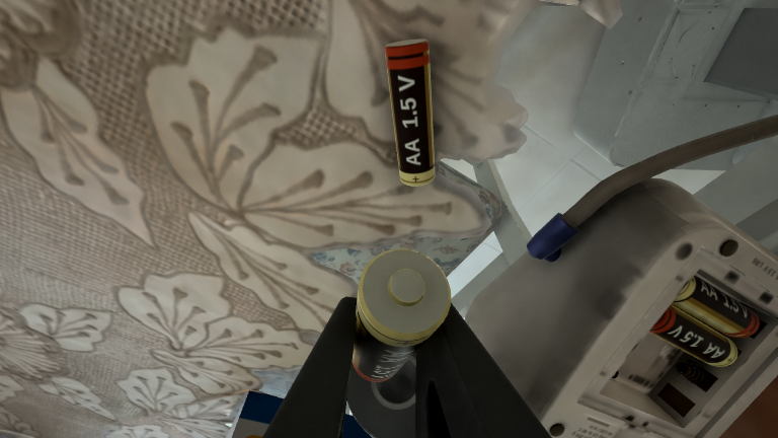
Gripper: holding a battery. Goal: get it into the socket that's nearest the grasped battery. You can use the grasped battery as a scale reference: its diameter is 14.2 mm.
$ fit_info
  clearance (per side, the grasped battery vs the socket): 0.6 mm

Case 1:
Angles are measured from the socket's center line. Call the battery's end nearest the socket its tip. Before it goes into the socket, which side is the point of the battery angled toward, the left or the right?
It's angled toward the left.
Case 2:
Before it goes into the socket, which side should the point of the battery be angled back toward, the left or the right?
It should be angled back toward the right.
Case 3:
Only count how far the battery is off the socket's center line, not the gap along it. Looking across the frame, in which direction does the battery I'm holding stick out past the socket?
To the left.
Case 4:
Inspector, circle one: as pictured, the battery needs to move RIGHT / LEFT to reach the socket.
Right
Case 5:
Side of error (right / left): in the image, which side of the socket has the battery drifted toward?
Left
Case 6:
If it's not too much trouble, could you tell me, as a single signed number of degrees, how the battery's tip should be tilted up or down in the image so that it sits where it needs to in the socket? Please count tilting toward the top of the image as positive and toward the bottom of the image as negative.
-4°
